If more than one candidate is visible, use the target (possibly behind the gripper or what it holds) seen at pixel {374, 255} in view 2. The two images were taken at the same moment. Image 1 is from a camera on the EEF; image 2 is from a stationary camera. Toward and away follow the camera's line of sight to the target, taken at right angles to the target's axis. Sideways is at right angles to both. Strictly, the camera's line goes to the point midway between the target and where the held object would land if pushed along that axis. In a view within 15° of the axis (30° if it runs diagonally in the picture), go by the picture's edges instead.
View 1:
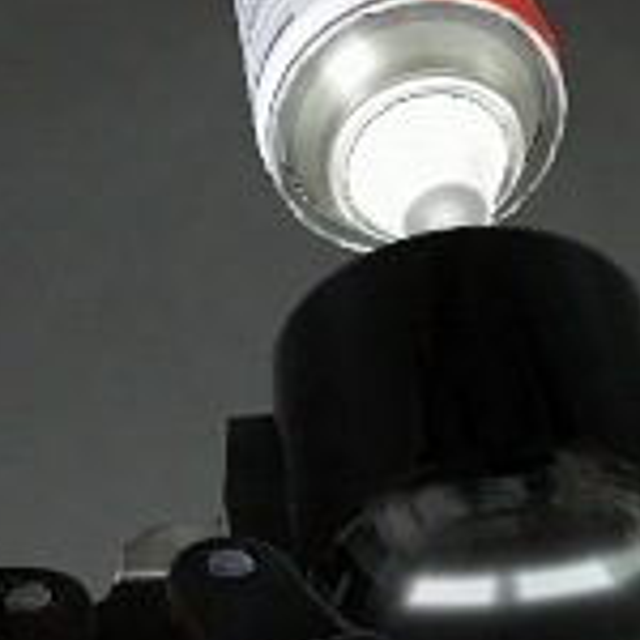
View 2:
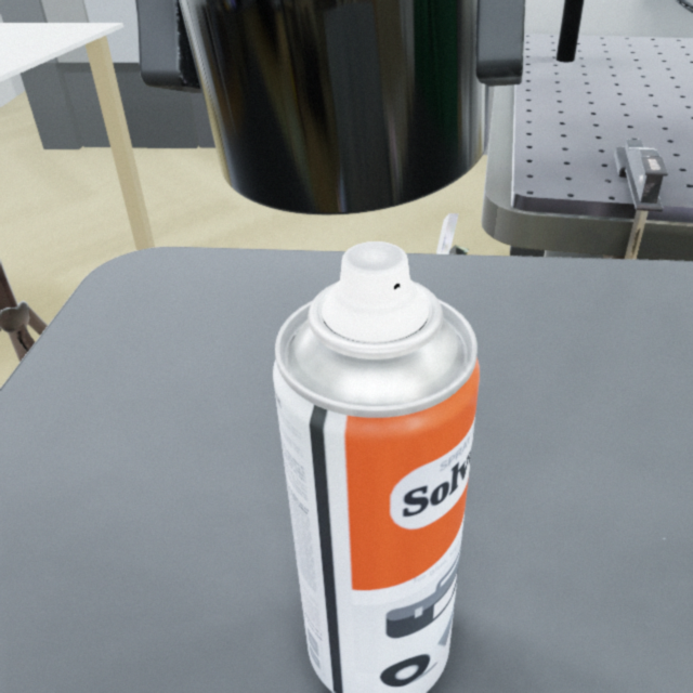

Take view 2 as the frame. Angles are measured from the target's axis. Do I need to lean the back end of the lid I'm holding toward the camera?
No.
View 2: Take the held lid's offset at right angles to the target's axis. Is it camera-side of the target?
Yes.
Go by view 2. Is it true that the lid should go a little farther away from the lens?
Yes
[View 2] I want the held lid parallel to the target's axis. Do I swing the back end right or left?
right
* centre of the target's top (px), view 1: [445, 219]
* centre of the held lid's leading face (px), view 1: [459, 368]
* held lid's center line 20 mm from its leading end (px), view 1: [480, 484]
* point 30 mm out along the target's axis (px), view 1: [490, 347]
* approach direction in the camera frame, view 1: [-0.08, -0.66, 0.74]
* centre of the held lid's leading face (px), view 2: [352, 142]
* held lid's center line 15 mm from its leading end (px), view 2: [343, 67]
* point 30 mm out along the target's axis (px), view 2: [373, 126]
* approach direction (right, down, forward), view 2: [0.03, 0.79, 0.61]
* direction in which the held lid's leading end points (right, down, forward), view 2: [0.11, 0.73, 0.67]
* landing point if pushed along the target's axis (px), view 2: [355, 266]
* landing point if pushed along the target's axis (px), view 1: [421, 246]
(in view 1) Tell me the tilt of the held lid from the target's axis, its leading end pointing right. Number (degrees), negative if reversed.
+5
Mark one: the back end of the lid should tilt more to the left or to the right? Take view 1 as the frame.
right
